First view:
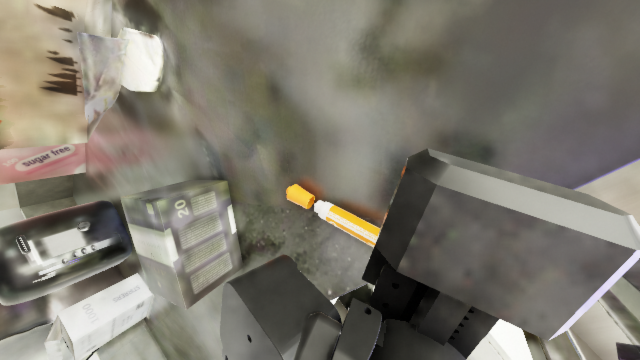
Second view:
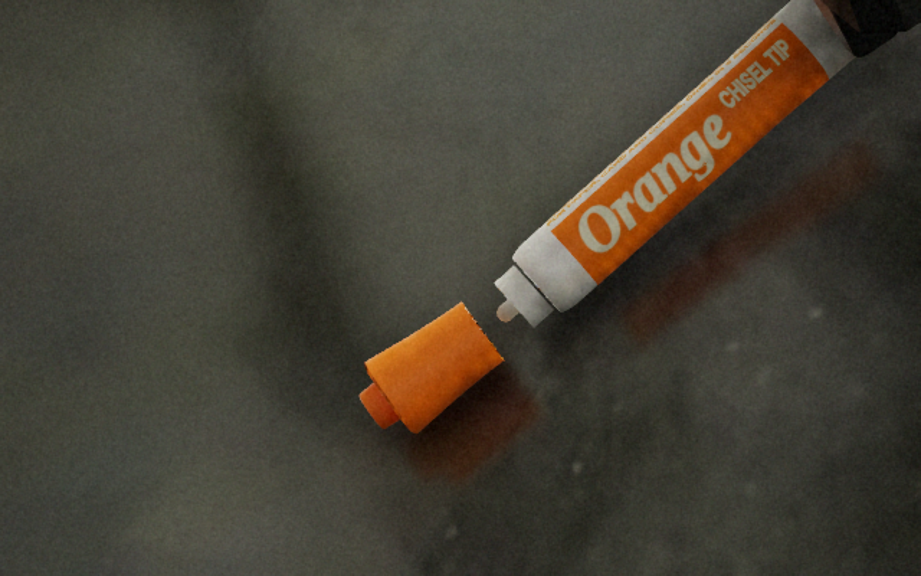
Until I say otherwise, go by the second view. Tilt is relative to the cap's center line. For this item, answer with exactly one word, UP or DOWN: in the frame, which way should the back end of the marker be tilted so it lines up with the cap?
DOWN
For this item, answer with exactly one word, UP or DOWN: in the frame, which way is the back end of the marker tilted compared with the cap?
UP
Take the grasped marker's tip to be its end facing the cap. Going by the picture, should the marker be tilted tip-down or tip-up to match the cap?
tip-up
